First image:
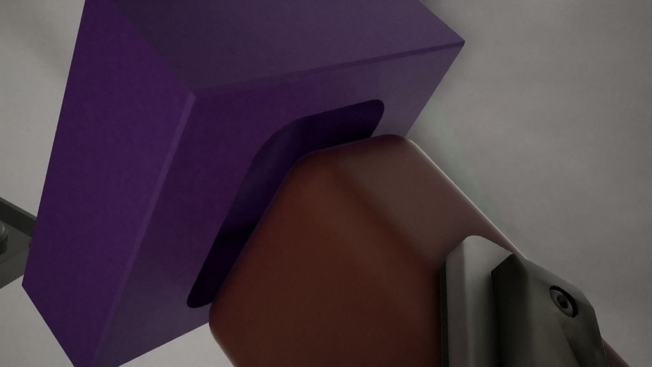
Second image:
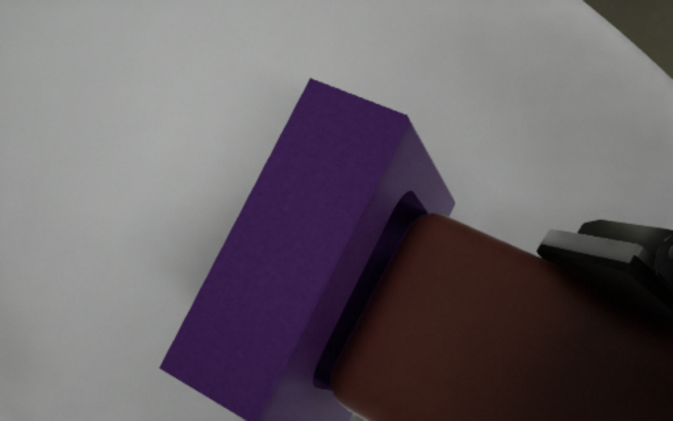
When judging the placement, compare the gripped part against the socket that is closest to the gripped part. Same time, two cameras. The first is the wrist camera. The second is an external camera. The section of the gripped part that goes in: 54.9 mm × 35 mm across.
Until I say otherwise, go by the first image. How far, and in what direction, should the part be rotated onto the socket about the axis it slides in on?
3 degrees counterclockwise
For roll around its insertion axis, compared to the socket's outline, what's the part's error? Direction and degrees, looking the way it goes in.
Clockwise 3°
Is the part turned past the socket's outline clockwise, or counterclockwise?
clockwise
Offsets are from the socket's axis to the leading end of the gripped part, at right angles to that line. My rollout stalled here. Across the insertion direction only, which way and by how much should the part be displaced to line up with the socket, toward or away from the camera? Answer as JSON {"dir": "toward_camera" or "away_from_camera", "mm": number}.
{"dir": "toward_camera", "mm": 2.3}
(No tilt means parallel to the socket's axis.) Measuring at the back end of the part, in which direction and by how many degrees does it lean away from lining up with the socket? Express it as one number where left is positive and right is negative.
+2°
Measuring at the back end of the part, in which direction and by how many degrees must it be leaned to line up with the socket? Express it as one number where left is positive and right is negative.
-2°
